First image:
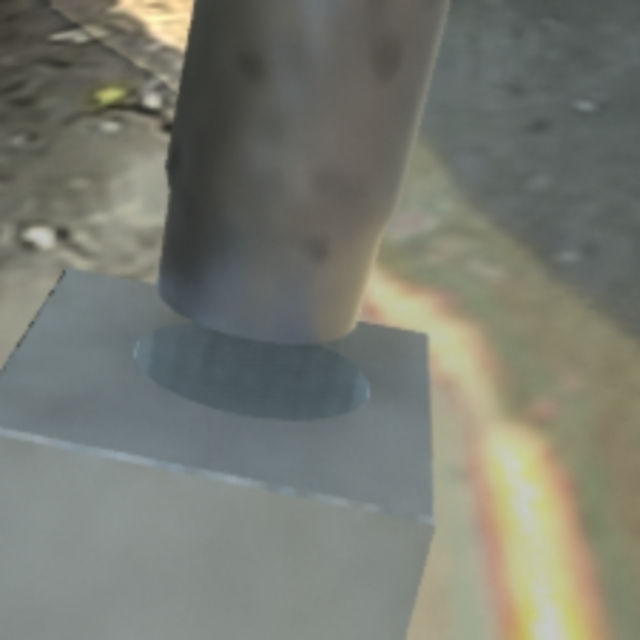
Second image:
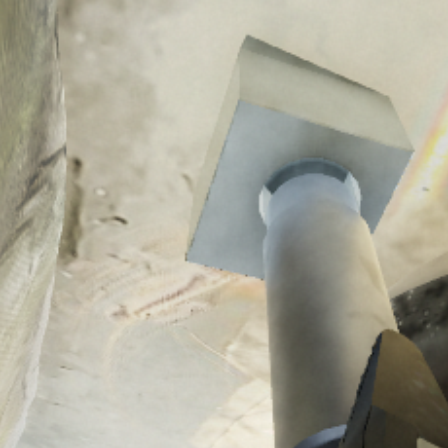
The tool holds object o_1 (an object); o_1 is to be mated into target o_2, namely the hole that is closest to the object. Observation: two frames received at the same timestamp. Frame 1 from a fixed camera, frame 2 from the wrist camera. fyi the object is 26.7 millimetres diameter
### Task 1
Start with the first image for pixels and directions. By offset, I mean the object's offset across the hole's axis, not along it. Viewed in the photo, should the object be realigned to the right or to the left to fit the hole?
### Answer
Right

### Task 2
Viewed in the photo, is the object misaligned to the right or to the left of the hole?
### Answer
Left

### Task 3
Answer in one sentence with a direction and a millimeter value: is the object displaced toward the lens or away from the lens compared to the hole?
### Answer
It is displaced 1.9 mm away from the lens.

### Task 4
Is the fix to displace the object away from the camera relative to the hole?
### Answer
No

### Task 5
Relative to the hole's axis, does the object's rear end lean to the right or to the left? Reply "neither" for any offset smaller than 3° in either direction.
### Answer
neither
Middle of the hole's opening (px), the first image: (251, 368)
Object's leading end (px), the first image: (256, 301)
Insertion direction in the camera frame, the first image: [-0.10, 0.90, 0.43]
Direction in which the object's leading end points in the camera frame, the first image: [-0.11, 0.89, 0.45]
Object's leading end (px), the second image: (311, 212)
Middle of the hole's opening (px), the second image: (310, 203)
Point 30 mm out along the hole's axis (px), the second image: (320, 269)
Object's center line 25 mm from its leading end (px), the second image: (321, 271)
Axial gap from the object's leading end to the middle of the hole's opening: 7.8 mm
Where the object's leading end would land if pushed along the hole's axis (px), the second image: (309, 196)
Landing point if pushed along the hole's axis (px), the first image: (244, 360)

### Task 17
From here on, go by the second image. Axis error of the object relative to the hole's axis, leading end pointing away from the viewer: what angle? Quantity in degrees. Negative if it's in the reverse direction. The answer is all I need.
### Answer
-1
